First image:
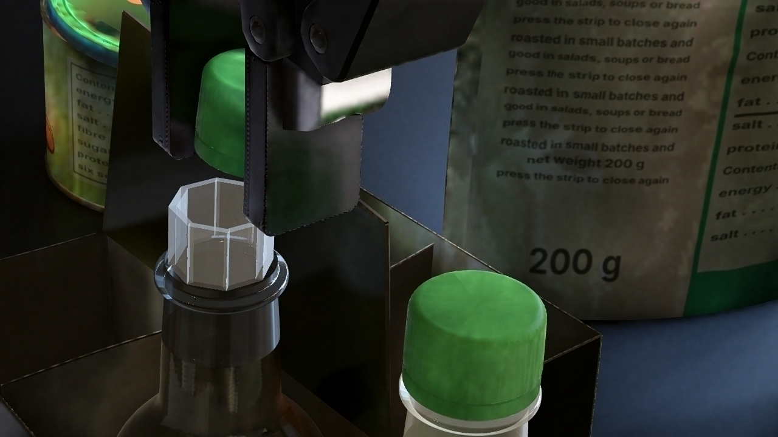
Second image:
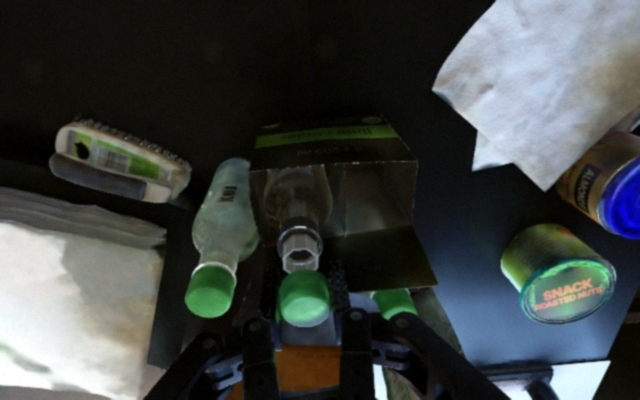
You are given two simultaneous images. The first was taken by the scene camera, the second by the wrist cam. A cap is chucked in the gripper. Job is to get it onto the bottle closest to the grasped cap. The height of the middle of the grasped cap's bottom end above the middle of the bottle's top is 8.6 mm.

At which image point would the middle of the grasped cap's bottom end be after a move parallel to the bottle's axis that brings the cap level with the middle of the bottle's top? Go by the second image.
(304, 276)
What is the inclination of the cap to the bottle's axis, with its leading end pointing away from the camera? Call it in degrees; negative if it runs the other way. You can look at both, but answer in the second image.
-6
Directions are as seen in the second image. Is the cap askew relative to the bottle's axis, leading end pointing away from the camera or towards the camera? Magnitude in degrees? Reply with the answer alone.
6° towards
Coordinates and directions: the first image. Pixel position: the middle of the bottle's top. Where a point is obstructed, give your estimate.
(222, 204)
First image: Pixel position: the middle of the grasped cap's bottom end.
(260, 151)
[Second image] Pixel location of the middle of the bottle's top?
(300, 263)
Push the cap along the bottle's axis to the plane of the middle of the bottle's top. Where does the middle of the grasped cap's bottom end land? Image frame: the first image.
(259, 189)
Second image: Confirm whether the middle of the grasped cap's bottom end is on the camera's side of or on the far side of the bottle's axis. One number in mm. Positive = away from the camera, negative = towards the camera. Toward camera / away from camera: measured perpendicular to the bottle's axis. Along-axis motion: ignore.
9.2
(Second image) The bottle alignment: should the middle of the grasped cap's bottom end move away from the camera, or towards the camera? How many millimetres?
9.2 mm towards
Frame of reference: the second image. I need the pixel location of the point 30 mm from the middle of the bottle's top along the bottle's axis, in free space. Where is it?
(302, 302)
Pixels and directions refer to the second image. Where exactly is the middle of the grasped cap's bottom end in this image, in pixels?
(304, 286)
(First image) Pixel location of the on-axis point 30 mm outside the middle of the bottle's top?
(224, 66)
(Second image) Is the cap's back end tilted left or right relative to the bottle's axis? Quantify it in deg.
0°
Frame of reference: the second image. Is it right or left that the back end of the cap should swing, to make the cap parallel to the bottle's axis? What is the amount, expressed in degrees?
0°
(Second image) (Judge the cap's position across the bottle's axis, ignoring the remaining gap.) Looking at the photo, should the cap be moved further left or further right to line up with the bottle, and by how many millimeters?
Further left, 1.6 mm
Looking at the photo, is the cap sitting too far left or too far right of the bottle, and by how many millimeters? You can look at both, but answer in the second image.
Too far right, 1.6 mm
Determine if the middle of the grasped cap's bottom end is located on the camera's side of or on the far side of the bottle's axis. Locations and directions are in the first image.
far side
